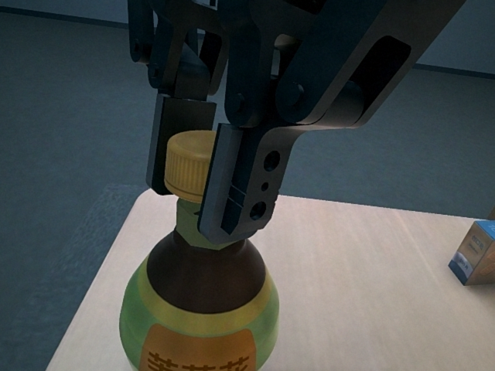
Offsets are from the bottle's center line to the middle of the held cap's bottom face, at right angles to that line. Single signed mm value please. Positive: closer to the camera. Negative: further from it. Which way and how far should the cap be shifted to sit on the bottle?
1.8
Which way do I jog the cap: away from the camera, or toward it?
toward
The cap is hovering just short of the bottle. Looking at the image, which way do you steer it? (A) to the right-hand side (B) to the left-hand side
A
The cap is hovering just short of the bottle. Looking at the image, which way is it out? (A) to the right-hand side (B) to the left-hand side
B
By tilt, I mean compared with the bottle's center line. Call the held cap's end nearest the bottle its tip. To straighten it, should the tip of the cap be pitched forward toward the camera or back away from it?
The tip should be pitched back away from the camera.
